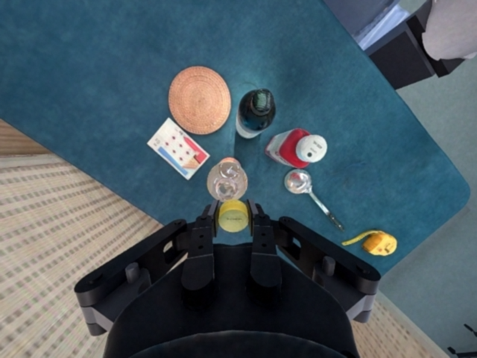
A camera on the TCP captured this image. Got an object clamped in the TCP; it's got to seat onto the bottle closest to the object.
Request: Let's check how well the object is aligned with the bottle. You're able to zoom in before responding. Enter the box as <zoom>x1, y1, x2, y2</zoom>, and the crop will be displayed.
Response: <zoom>190, 170, 290, 270</zoom>
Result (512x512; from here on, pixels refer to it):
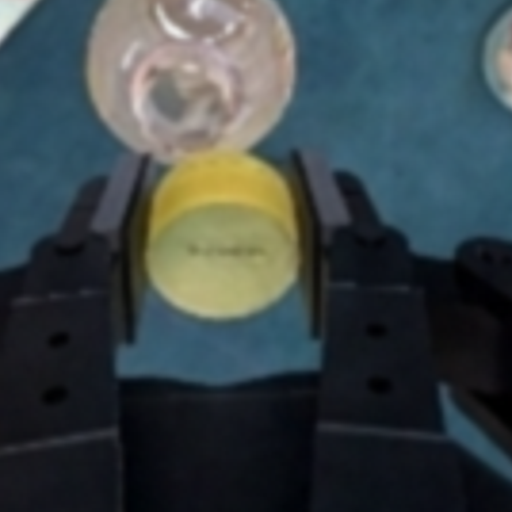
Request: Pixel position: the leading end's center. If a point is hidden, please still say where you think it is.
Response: (222, 208)
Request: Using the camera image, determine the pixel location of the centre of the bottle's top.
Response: (184, 109)
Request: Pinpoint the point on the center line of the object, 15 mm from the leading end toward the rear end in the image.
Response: (223, 256)
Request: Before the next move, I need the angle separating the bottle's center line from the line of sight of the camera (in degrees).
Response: 17°
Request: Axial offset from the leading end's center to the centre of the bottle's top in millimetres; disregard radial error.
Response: Unclear at this size: probably 26 to 45 mm. A closer look would help.
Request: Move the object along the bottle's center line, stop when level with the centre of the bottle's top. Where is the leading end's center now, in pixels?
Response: (222, 157)
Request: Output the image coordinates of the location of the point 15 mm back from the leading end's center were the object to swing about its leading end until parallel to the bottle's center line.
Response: (222, 241)
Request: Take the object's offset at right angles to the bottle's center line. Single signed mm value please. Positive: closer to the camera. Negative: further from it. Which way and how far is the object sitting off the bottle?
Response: -12
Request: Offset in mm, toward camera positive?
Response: -12 mm
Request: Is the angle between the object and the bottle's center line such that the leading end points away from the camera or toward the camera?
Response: Toward
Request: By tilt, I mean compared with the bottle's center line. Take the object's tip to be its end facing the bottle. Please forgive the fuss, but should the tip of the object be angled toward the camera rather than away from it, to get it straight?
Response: No
